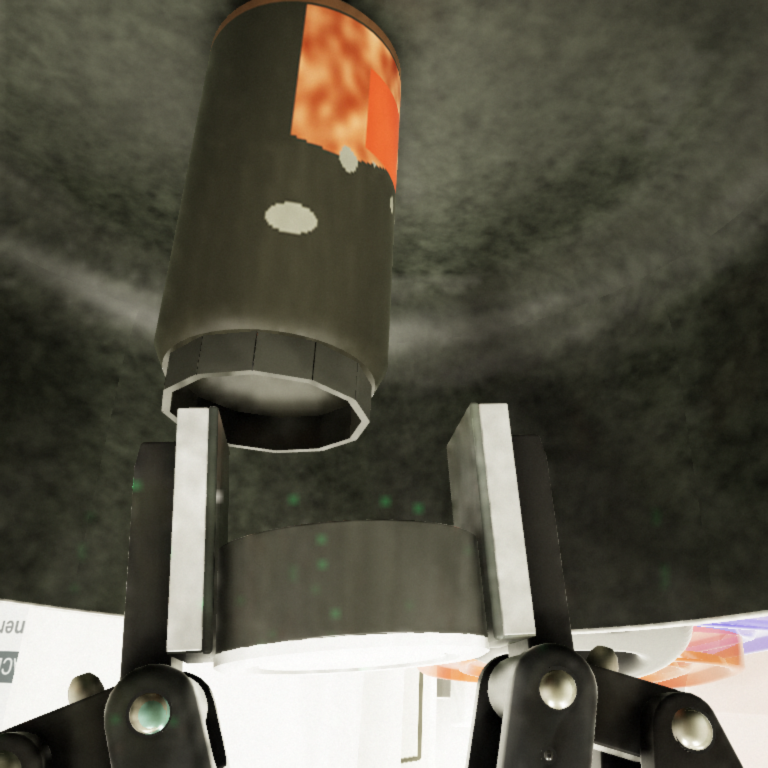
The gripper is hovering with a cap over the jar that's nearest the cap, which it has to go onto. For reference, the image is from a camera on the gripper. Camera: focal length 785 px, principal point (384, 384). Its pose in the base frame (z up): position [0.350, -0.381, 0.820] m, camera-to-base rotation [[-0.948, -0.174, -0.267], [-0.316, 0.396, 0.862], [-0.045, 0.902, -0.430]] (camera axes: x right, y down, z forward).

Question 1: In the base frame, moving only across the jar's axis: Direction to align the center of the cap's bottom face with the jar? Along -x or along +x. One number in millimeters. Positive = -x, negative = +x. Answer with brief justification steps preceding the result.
Move right ≈ -15.4 mm, along [-0.98, -0.20, 0.00]
Move farther from the camera ≈ 2.4 mm, along [-0.20, 0.98, 0.00]
x: -15.4 × -0.98 + 2.4 × -0.2 = 14.6 mm
Final answer: -14.6
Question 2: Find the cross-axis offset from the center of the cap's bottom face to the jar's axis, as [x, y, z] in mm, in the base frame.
[14.7, 5.4, 0.0]
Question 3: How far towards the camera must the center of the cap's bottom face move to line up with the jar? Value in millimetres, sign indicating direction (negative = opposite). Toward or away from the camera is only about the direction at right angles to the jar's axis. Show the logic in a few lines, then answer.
Leading end at (347, 551), jar at (265, 416)
Gap along the axis ≈ 22.7 mm
Pushed straight on, it lands at (356, 419)
Its miss has a component of 5.3 px closer to the camera
Scale that way ≈ 2.25 px/mm
Offset = 5.3 / 2.25 = 2.4 mm
Final answer: -2.4
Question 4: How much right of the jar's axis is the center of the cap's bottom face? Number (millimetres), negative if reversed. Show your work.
Leading end at (347, 551), jar at (265, 416)
Gap along the axis ≈ 22.7 mm
Pushed straight on, it lands at (356, 419)
Its miss has a component of 90.5 px right
Scale that way ≈ 5.86 px/mm
Offset = 90.5 / 5.86 = 15.4 mm
Final answer: 15.4
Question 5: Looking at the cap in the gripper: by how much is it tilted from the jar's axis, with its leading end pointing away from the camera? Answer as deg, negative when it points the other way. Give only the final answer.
-1
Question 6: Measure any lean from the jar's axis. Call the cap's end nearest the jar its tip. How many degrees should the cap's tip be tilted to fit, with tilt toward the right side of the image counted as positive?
6°
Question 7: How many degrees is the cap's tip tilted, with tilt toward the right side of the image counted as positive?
-6°
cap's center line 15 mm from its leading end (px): (352, 650)
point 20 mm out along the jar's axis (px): (251, 530)
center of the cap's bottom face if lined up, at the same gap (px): (249, 547)
